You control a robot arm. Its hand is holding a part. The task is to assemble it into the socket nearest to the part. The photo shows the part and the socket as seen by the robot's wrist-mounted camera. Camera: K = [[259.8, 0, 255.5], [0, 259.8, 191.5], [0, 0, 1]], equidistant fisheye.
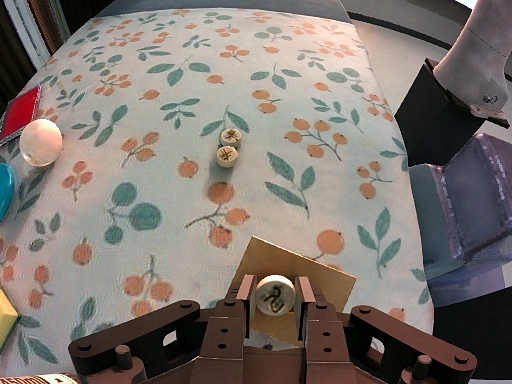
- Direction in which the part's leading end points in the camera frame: [0.09, 0.00, 1.00]
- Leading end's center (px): (275, 292)
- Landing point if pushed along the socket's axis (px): (275, 288)

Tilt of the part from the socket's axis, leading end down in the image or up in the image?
Up

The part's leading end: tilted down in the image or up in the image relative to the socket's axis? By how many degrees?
Up, 12°
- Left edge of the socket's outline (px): (272, 295)

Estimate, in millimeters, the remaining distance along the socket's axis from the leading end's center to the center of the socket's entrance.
Unclear when looking along the axis: roughly 9 to 27 mm. A side view would settle it.
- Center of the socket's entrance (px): (292, 294)
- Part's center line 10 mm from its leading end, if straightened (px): (275, 295)
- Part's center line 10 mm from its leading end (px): (275, 298)

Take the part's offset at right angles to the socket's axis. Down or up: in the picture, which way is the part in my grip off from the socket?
up

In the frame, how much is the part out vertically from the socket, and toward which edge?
4 mm, toward the top edge
